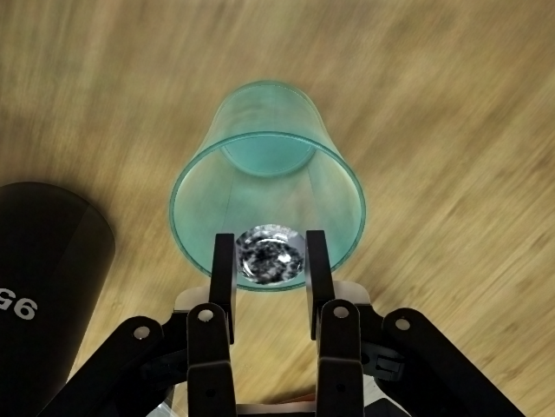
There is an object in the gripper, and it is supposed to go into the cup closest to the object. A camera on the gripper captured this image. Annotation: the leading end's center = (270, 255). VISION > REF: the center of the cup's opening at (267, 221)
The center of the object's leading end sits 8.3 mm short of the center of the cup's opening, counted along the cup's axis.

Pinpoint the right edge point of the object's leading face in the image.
(309, 255)

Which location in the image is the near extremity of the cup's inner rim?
(267, 136)

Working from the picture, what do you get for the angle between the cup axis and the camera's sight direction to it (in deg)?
36.7°

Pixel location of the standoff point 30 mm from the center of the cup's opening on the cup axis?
(267, 272)

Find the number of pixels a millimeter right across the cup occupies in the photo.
2.5

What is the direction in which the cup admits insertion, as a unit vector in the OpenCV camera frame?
[-0.02, -0.58, 0.82]

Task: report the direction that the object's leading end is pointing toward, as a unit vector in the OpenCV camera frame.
[-0.03, -0.57, 0.82]

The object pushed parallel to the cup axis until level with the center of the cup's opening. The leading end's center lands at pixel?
(270, 242)

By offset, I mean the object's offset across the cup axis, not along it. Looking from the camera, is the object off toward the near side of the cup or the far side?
Far side

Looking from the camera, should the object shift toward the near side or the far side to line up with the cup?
Near side

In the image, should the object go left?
Yes

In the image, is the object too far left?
No
